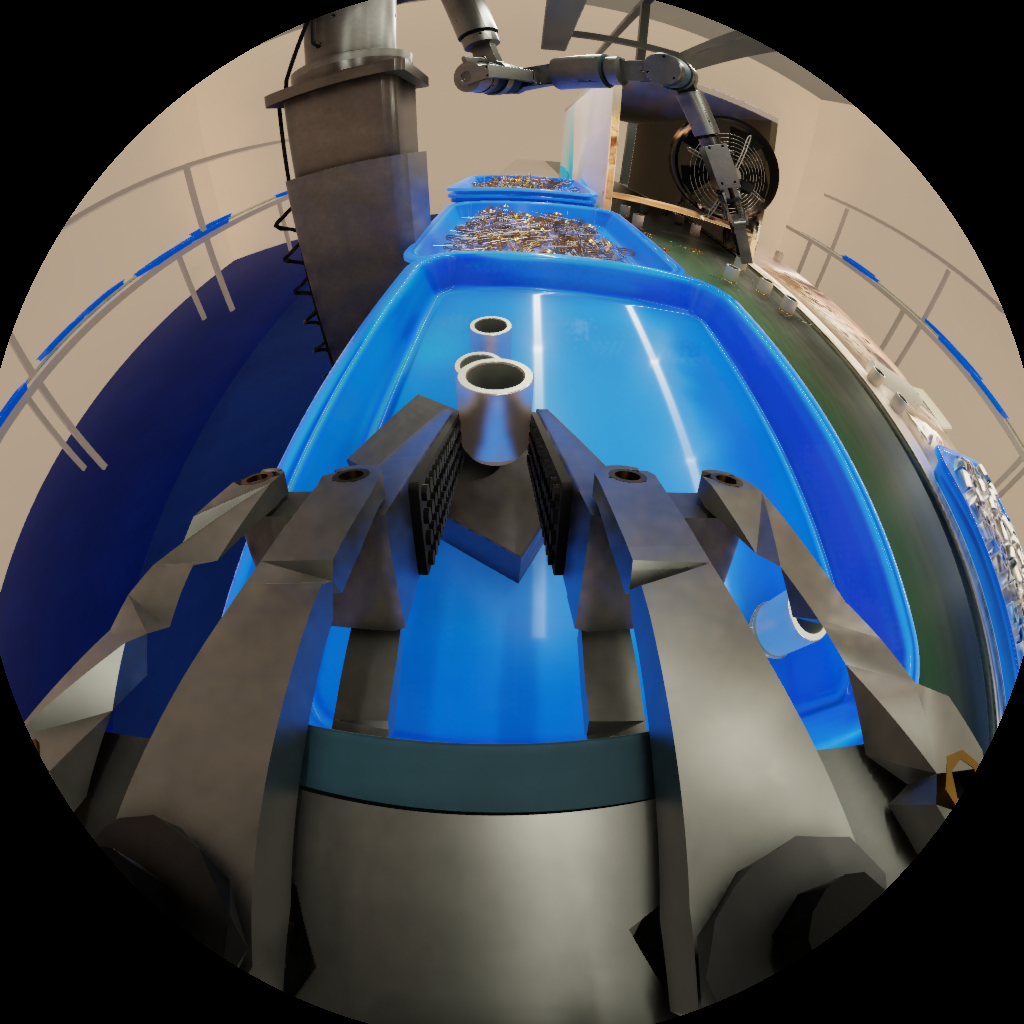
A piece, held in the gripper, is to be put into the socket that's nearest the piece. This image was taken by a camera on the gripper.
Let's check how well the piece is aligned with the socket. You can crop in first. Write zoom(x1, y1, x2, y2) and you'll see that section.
zoom(370, 320, 610, 560)
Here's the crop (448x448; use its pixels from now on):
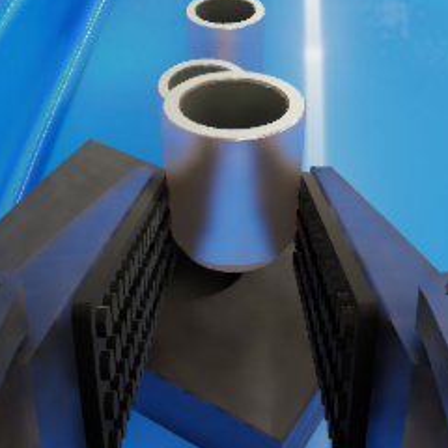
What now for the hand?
Swing the piece's top 7° towards the camera, pivoting on its bottom. Shift the piece 9.5 mm left and 7.8 mm away from the camera. Then push it straight in.
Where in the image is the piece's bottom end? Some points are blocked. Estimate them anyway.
[234, 237]
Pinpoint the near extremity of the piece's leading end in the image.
[237, 273]
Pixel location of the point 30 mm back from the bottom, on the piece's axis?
[233, 106]
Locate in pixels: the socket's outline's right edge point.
[251, 247]
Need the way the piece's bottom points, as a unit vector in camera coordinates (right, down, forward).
[-0.03, 0.64, 0.77]
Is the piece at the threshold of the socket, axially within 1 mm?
no
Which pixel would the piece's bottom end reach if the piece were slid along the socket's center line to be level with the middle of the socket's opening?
[234, 275]
